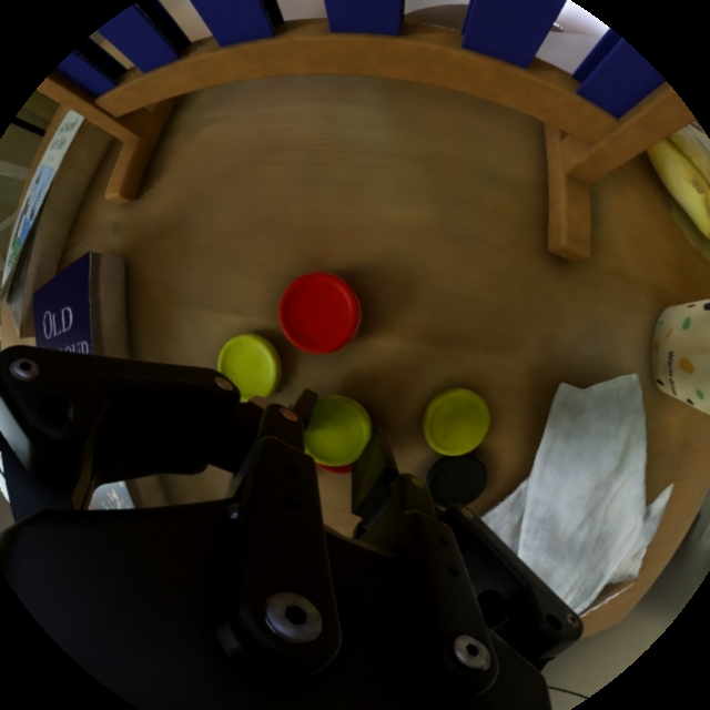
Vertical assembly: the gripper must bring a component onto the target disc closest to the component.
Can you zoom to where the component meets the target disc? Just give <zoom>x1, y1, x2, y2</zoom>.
<zoom>240, 330, 440, 530</zoom>
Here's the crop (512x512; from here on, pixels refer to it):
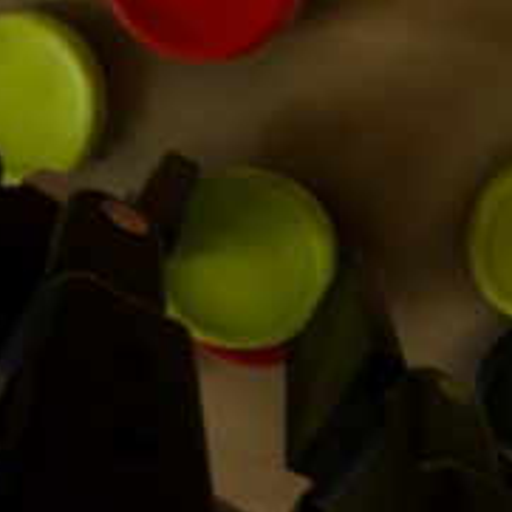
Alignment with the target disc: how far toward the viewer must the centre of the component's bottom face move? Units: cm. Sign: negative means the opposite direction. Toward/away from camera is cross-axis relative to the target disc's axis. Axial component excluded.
-0.7
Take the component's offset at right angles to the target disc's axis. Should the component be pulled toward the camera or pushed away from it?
pushed
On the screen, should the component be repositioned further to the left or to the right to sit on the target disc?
It should be repositioned further to the right.
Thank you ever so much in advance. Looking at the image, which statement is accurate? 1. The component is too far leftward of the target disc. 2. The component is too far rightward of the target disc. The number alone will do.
1
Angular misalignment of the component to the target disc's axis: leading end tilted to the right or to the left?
left
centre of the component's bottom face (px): (243,255)
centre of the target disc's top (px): (255,293)
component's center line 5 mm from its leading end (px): (242,266)
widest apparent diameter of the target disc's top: 177 px
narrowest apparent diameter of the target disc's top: 157 px
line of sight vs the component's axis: 22°
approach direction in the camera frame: [0.07, -0.11, 0.99]
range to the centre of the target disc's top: 13.2 cm
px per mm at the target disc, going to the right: 5.6
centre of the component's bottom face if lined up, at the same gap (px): (253,298)
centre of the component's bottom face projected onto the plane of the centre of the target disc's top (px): (245,250)
